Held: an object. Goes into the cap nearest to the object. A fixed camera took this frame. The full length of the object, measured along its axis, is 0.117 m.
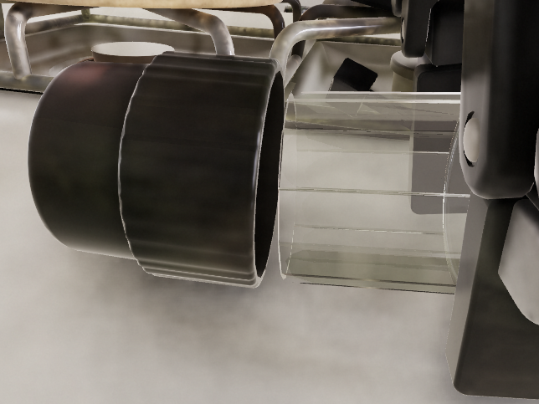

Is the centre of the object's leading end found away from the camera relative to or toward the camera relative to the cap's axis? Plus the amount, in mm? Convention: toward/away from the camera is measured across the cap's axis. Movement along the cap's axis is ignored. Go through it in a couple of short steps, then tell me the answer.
Leading end at x=288, y=187, cap at x=271, y=176
Gap along the axis ≈ 3.5 mm
Pushed straight in, it lands at x=271, y=185
Its miss has a component of 0.8 px away from the camera
Scale that way ≈ 0.51 px/mm
Offset = 0.8 / 0.51 = 1.6 mm
Final answer: Away, 1.6 mm
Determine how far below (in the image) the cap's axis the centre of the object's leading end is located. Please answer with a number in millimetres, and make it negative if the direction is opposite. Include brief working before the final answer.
Leading end at x=288, y=187, cap at x=271, y=176
Gap along the axis ≈ 3.5 mm
Pushed straight in, it lands at x=271, y=185
Its miss has a component of 9.3 px down in the image
Scale that way ≈ 5.08 px/mm
Offset = 9.3 / 5.08 = 1.8 mm
Final answer: +1.8
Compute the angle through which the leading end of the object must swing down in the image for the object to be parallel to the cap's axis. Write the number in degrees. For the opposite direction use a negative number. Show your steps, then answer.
Leading end at x=288, y=187
30 mm back along its center line: x=447, y=194
If it were straight, that would be at x=444, y=203
The difference has a component of 9.3 px up in the image
At about 5.28 px/mm, that's 9.3 / 5.28 = 1.8 mm
Its back end leans asin(1.8 / 30) = 3° that way, so its leading end points down in the image
Final answer: -3
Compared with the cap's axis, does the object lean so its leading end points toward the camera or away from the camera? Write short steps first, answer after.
Leading end at x=288, y=187
30 mm back along its center line: x=447, y=194
If it were straight, that would be at x=444, y=203
The difference has a component of 1.8 px toward the camera
At about 1.75 px/mm, that's 1.8 / 1.75 = 1.0 mm
Its back end leans asin(1.0 / 30) = 2° that way, so its leading end points away from the camera
Final answer: Away
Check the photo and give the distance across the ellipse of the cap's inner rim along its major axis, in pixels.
206 px
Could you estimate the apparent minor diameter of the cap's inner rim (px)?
22 px
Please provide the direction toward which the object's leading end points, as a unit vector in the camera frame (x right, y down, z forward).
[-0.99, -0.05, 0.13]
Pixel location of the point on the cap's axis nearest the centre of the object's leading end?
x=289, y=178
